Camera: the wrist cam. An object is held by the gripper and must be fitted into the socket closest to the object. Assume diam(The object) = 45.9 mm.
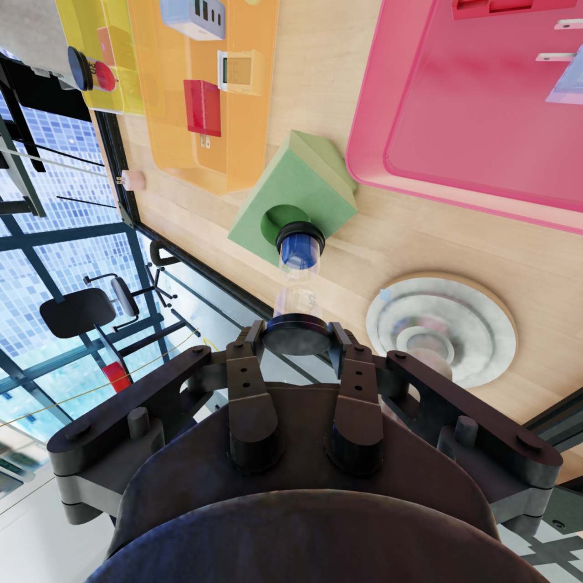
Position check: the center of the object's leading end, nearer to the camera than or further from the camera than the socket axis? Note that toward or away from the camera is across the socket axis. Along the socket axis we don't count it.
Further
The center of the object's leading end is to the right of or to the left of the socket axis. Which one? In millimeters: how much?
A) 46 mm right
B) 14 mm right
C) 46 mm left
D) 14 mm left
B
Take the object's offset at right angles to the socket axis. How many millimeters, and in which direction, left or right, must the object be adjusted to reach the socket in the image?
14 mm, left
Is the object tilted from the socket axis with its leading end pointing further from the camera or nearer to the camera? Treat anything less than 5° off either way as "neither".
neither
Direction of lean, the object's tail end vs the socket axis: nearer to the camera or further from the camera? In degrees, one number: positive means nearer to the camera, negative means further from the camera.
-4
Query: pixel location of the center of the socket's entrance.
(286, 228)
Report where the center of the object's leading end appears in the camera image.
(300, 241)
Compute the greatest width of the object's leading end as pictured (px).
49 px
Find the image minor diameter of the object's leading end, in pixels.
38 px
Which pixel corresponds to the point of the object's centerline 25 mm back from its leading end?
(299, 260)
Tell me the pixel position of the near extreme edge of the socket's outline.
(286, 204)
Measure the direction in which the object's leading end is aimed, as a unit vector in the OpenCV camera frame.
[0.05, -0.81, 0.59]
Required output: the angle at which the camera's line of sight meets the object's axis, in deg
40°
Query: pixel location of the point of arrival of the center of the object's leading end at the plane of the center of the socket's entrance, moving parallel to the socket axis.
(300, 235)
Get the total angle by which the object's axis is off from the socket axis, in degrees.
4°
